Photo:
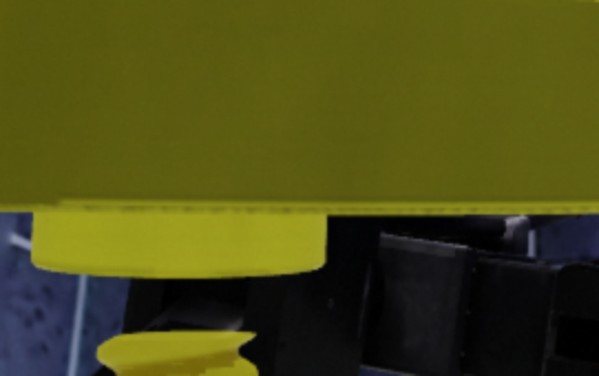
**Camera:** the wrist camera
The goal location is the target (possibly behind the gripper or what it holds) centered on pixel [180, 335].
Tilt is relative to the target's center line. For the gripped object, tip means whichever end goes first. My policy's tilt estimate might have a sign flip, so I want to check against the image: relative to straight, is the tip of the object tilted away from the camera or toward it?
The tip is tilted away from the camera.
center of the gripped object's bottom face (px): [180, 264]

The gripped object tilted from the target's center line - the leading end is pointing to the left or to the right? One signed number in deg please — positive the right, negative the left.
-1

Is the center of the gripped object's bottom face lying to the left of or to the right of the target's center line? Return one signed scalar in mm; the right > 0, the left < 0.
-0.2

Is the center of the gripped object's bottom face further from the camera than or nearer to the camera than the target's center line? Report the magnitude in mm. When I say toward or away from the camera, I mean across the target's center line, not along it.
Can't tell exactly from this view: somewhere between 2.0 mm nearer and 17.0 mm further. I'd look again from closer, or from another side.
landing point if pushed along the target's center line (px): [178, 332]
